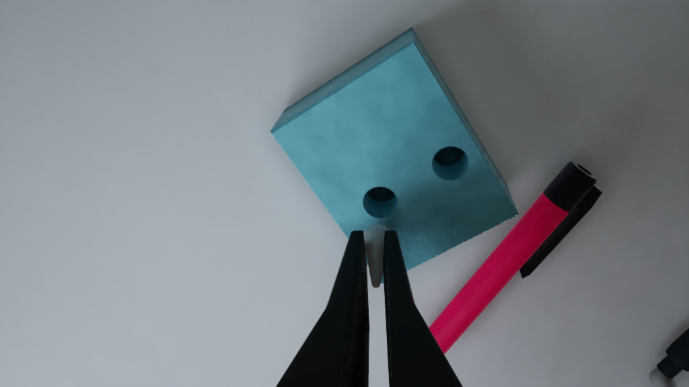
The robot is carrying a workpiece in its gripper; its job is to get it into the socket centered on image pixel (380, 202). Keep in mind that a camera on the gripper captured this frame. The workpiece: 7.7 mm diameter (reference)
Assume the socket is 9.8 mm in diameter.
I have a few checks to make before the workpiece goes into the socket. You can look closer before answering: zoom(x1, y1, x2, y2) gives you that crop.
zoom(310, 110, 490, 290)
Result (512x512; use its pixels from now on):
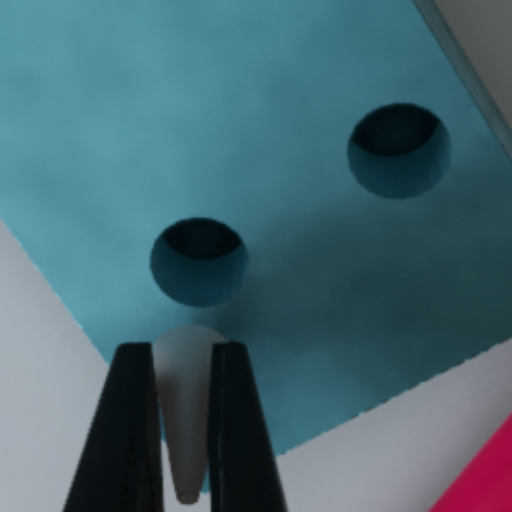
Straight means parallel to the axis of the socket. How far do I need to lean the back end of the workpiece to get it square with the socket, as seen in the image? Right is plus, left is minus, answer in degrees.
-2°
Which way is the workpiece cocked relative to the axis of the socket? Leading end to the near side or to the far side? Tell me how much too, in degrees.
near side, 15 deg
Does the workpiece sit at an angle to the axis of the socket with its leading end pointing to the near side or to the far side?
near side
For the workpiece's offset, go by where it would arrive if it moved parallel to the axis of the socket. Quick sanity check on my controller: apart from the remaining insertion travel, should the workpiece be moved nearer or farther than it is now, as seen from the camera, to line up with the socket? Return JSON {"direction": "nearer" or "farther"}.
{"direction": "nearer"}
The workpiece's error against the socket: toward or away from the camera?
Away
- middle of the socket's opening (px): (199, 262)
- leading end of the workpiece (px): (191, 353)
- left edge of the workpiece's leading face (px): (152, 350)
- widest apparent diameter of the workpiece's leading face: 78 px
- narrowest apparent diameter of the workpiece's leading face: 56 px
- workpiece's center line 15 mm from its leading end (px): (188, 464)
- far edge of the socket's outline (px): (195, 307)
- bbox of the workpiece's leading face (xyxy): [152, 324, 230, 380]
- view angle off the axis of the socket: 25 deg
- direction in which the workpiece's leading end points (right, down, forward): [0.07, -0.63, 0.77]
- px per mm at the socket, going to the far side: 9.1
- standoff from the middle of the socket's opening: 4.2 mm
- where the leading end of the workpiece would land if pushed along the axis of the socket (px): (193, 333)
